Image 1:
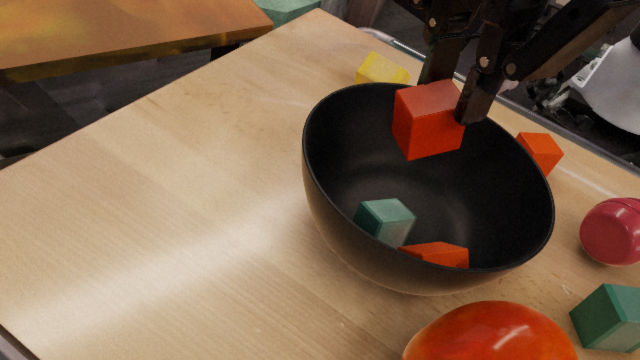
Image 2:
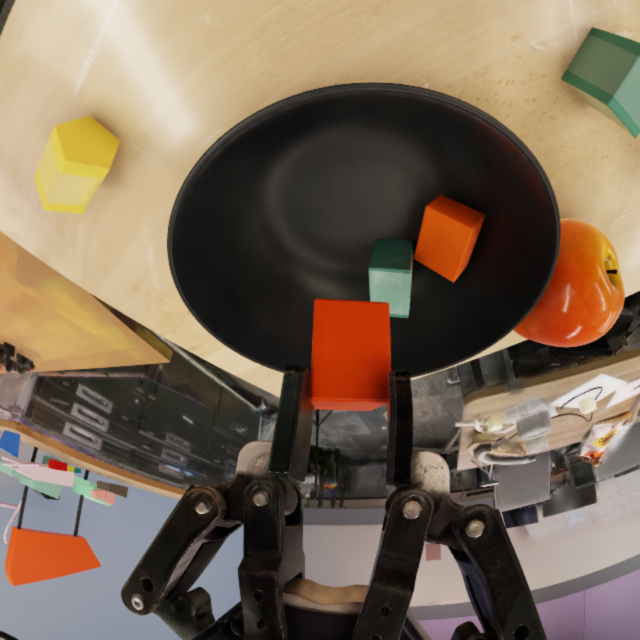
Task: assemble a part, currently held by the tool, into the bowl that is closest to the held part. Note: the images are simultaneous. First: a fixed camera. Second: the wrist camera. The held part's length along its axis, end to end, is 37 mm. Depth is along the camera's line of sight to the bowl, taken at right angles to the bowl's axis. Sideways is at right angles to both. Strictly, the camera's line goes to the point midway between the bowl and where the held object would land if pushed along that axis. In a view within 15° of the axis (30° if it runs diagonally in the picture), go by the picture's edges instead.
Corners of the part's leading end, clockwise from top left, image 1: [391, 132], [441, 120], [460, 149], [406, 162]
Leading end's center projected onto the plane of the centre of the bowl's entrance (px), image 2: [346, 299]
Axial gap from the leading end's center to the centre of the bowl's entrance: 9 mm
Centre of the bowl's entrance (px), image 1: [430, 160]
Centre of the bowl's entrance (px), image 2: [369, 295]
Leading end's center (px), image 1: [424, 140]
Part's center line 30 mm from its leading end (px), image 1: [430, 105]
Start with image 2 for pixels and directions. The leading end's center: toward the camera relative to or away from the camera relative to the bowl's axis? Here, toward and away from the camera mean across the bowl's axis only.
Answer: Away
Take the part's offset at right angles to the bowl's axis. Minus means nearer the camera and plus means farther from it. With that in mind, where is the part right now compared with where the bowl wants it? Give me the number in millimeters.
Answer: +2 mm
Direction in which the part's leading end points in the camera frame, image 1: [0.05, 0.64, 0.76]
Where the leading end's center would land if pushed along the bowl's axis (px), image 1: [419, 151]
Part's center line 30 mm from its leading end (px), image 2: [345, 389]
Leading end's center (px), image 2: [347, 317]
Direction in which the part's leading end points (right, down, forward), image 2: [0.04, -0.94, 0.35]
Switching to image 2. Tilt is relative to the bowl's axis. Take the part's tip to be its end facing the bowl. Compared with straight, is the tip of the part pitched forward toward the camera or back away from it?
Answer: The tip is pitched forward toward the camera.
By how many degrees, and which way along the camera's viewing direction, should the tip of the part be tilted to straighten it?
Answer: 16° away from the camera
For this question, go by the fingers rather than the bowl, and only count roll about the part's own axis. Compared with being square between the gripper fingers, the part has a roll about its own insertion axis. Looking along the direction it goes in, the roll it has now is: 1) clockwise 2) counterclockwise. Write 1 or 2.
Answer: 1
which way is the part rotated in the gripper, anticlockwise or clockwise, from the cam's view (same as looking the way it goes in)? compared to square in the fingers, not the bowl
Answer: clockwise
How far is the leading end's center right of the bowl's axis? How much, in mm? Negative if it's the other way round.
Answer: -10
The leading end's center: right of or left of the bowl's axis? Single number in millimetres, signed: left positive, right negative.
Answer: 10
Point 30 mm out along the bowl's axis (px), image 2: [373, 356]
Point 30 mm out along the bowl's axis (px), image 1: [449, 125]
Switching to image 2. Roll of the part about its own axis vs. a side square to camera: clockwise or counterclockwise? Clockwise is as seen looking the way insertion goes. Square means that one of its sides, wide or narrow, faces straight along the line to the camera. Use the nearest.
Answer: Clockwise
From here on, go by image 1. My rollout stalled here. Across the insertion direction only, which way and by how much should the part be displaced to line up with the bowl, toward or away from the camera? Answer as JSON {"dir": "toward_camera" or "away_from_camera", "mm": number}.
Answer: {"dir": "toward_camera", "mm": 4}
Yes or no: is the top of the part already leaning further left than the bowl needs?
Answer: yes
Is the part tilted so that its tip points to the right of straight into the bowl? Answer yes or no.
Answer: yes
